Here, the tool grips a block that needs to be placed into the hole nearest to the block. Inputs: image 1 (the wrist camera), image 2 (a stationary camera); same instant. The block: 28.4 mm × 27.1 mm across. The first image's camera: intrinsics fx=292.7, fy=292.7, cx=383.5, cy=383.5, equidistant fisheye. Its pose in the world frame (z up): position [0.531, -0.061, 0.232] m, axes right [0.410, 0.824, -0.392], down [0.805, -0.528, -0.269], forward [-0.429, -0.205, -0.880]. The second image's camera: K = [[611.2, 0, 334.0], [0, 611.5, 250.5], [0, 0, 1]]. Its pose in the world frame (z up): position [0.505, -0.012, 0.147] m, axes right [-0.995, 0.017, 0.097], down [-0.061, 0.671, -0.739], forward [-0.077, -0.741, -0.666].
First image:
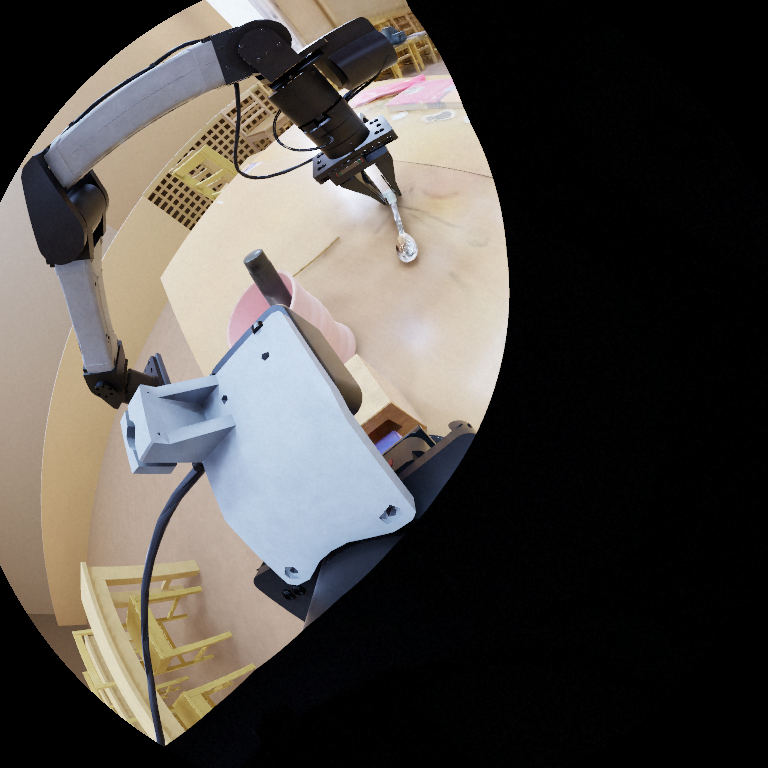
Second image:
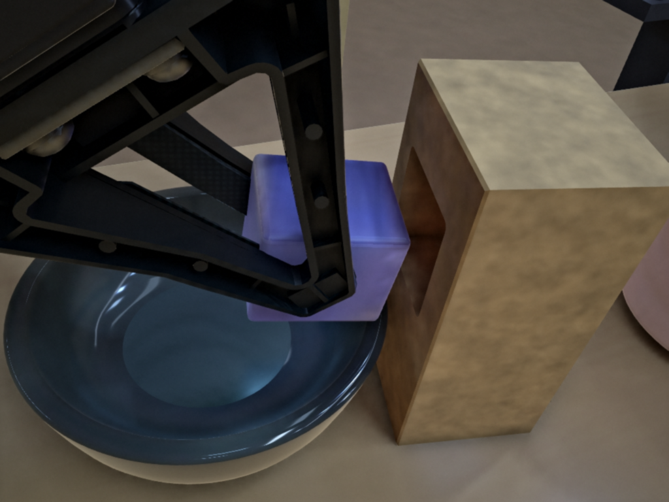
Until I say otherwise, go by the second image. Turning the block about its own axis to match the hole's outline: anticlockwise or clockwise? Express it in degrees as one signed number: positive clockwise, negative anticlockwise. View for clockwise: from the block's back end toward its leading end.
-3
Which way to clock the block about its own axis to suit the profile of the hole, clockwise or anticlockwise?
anticlockwise
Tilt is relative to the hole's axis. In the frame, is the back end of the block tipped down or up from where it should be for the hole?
up
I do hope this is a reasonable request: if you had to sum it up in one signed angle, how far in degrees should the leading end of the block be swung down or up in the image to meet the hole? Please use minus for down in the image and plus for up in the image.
+4°
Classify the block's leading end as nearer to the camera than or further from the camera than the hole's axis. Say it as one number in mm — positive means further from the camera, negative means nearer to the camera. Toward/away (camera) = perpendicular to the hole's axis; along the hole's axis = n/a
5.3
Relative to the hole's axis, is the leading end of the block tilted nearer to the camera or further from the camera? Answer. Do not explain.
further
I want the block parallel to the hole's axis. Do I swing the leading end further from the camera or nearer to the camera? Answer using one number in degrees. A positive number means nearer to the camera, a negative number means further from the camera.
4
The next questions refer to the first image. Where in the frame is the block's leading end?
(384, 446)
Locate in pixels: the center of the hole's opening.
(379, 436)
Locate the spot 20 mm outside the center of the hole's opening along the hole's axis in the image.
(395, 460)
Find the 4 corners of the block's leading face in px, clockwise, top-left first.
(359, 454), (393, 429), (407, 439), (377, 462)
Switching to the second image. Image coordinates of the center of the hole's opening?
(414, 232)
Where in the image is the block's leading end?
(382, 242)
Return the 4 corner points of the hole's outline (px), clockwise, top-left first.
(412, 143), (447, 225), (417, 319), (390, 236)
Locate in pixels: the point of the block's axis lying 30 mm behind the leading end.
(257, 238)
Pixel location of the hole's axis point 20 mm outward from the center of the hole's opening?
(330, 234)
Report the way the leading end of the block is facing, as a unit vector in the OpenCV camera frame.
[0.97, 0.03, 0.26]
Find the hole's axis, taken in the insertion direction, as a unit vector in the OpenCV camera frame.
[0.98, -0.04, 0.18]
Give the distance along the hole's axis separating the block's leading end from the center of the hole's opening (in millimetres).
6.4 mm
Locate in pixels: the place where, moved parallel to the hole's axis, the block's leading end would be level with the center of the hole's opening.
(408, 241)
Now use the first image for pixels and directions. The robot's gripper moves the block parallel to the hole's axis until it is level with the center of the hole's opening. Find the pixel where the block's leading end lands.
(379, 439)
